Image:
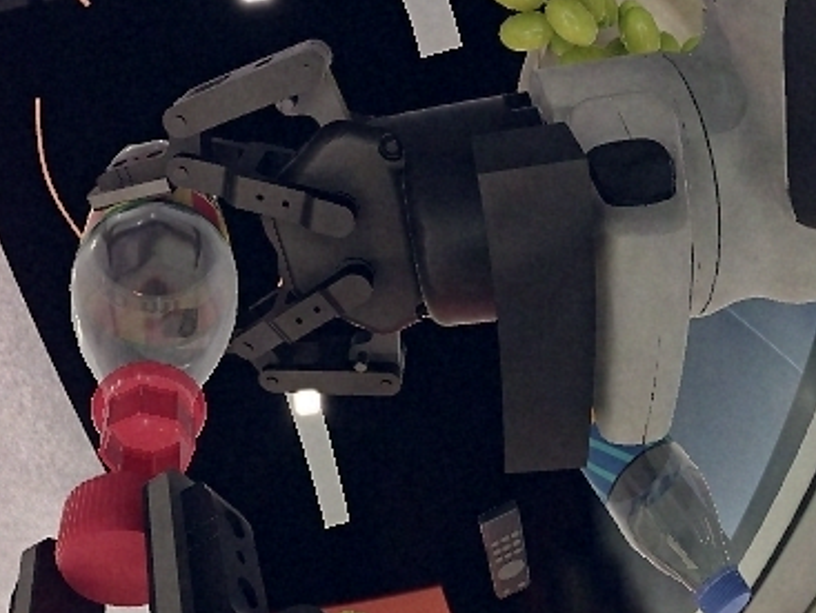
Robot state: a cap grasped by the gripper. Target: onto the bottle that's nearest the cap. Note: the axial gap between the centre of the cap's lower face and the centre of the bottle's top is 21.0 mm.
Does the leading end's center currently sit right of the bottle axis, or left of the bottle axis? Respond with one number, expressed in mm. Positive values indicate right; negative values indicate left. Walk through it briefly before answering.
Leading end at (127,518), bottle at (146,450)
Gap along the axis ≈ 21.0 mm
Pushed straight on, it lands at (131,460)
Its miss has a component of 14.3 px left
Scale that way ≈ 3.9 px/mm
Offset = 14.3 / 3.9 = 3.7 mm
Final answer: -3.7

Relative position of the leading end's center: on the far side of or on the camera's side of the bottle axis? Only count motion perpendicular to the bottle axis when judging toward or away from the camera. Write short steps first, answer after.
Leading end at (127,518), bottle at (146,450)
Gap along the axis ≈ 21.0 mm
Pushed straight on, it lands at (131,460)
Its miss has a component of 10.4 px away from the camera
Scale that way ≈ 2.93 px/mm
Offset = 10.4 / 2.93 = 3.5 mm
Final answer: far side
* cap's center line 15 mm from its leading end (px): (123,567)
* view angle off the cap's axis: 47 degrees
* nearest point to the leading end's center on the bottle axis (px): (144,509)
